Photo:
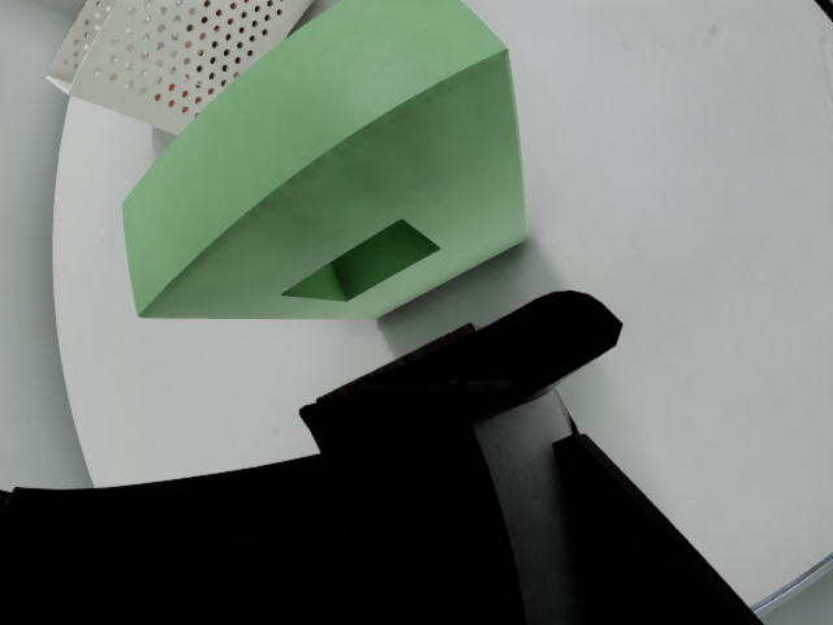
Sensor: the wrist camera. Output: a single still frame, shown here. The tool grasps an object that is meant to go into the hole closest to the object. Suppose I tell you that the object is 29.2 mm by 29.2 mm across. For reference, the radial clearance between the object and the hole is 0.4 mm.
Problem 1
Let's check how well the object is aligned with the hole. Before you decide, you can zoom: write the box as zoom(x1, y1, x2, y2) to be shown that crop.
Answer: zoom(110, 70, 520, 480)
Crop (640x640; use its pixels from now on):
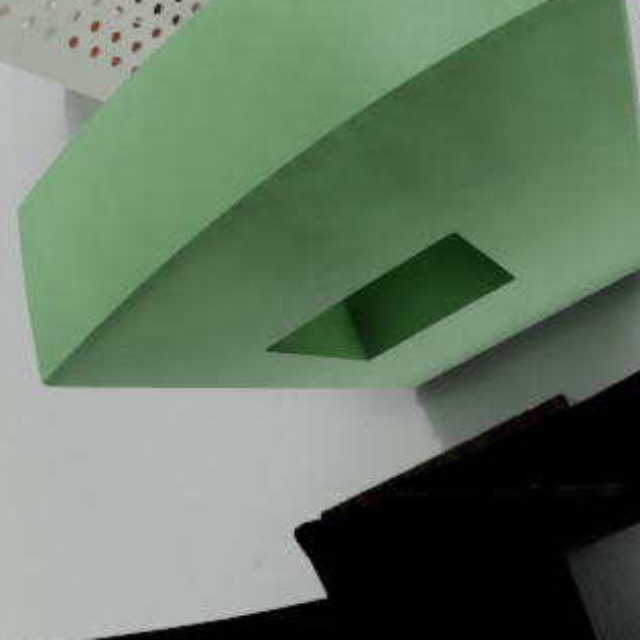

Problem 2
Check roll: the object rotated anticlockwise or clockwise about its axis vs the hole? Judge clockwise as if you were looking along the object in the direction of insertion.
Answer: Clockwise

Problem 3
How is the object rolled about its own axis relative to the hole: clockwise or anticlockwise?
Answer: Clockwise

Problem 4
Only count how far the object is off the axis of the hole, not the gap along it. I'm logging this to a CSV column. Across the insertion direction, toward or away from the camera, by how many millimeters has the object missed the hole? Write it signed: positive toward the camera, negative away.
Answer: 9

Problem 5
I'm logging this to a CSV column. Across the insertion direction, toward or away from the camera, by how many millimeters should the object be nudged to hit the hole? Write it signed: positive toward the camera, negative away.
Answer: -9
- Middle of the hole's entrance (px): (402, 309)
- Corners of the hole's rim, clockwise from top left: (263, 351), (454, 231), (516, 278), (369, 361)
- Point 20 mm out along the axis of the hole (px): (459, 435)
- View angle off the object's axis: 87 degrees
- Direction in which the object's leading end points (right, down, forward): [-0.44, -0.89, 0.15]
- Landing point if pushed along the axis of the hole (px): (394, 290)
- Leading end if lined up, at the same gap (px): (466, 451)
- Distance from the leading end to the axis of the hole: 0.9 cm
